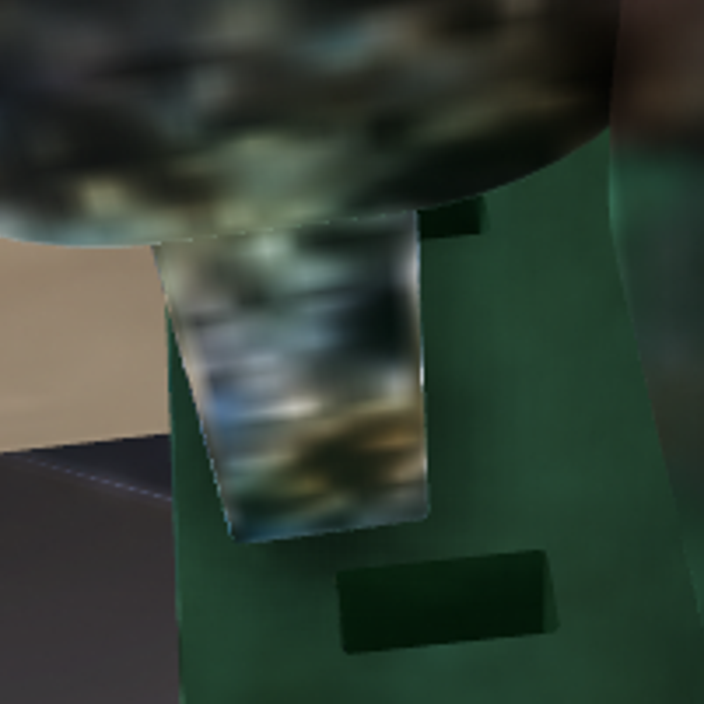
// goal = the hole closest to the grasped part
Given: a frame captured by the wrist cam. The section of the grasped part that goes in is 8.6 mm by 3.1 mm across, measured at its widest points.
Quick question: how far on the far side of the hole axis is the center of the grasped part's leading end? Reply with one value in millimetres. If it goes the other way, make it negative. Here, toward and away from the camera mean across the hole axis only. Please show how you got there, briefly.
Leading end at (326, 498), hole at (445, 601)
Gap along the axis ≈ 3.8 mm
Pushed straight in, it lands at (332, 542)
Its miss has a component of 68.0 px away from the camera
Scale that way ≈ 20.98 px/mm
Offset = 68.0 / 20.98 = 3.2 mm
Answer: 3.2
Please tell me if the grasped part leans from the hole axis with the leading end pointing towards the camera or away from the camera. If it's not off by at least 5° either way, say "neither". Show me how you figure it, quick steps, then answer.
If it were straight, the grasped part would be seen about 30° from end-on
It's seen about 20° from end-on
Its rear end leans 30 - 20 = 10° towards the camera, so its leading end points away from the camera
Answer: Away
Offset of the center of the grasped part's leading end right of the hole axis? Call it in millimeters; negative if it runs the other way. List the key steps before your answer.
Leading end at (326, 498), hole at (445, 601)
Gap along the axis ≈ 3.8 mm
Pushed straight in, it lands at (332, 542)
Its miss has a component of 107.5 px left
Scale that way ≈ 22.85 px/mm
Offset = 107.5 / 22.85 = 4.7 mm
Answer: -4.7
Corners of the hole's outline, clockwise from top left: (333, 571), (546, 548), (560, 632), (341, 655)
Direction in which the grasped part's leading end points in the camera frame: [0.06, 0.56, 0.83]
